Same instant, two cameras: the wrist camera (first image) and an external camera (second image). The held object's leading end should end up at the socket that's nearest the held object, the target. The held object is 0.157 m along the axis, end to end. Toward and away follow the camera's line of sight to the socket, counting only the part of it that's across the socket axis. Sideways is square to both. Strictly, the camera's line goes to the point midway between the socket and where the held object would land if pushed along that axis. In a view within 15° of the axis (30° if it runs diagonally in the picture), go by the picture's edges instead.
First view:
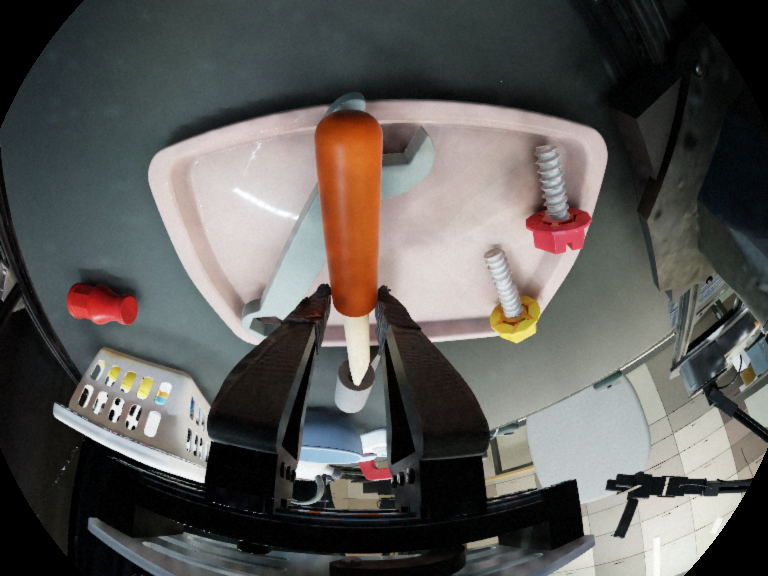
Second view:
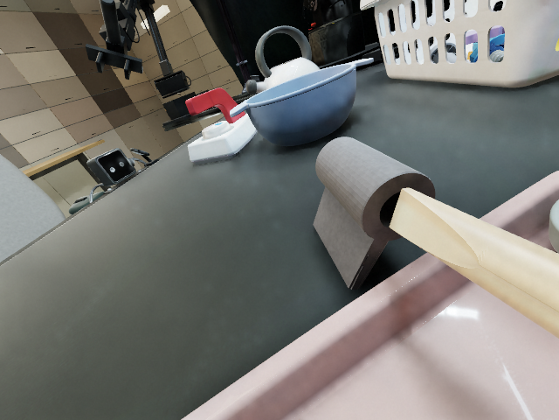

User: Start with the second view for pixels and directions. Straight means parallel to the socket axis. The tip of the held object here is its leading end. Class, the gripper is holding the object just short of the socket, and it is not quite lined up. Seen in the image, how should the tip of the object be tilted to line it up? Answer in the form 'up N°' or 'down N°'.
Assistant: up 8°
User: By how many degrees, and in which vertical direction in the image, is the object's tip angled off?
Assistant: 8° down
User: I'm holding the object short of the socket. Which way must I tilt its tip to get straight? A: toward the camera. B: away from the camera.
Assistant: B
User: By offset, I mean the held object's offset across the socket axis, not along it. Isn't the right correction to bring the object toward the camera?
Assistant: No
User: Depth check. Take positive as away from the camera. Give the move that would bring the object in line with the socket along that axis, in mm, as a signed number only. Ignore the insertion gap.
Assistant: +4.3
